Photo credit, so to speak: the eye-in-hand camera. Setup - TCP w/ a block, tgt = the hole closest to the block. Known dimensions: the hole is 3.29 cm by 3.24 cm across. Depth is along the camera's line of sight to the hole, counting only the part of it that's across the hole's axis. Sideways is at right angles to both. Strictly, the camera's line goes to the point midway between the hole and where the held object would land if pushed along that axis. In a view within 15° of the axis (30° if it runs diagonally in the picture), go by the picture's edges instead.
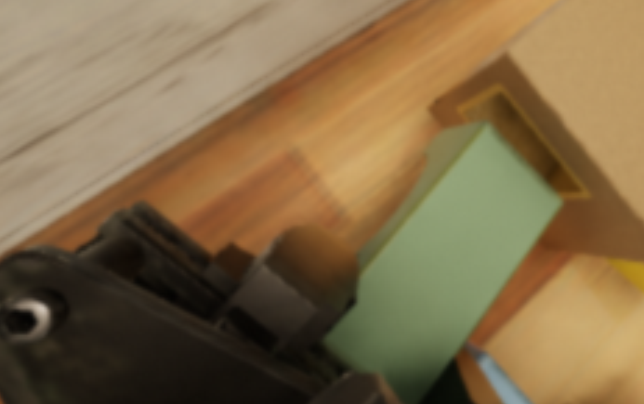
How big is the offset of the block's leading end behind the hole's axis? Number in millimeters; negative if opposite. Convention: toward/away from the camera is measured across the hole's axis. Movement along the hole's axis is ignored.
-2.7
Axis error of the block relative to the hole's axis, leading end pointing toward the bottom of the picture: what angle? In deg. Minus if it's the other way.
-7.3
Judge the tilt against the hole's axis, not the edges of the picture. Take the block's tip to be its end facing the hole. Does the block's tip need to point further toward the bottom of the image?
Yes
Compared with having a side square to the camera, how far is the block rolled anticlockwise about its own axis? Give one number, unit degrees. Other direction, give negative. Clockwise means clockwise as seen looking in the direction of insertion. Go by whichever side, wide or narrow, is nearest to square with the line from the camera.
-20.1
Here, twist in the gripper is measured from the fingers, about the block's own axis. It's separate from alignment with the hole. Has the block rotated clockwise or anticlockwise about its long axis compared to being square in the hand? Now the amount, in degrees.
clockwise, 5.9°
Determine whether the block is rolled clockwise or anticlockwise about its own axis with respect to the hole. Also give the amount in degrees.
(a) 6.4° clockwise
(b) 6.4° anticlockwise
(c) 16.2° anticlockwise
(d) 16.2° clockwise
a
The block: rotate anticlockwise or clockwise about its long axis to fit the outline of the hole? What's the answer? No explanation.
anticlockwise
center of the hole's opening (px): (517, 148)
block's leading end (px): (502, 161)
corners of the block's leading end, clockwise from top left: (444, 127), (488, 117), (567, 200), (513, 196)
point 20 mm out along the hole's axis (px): (466, 198)
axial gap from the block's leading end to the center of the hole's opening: 6.8 mm
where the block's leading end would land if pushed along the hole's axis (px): (519, 145)
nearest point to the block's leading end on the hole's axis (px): (501, 165)
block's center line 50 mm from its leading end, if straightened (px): (355, 301)
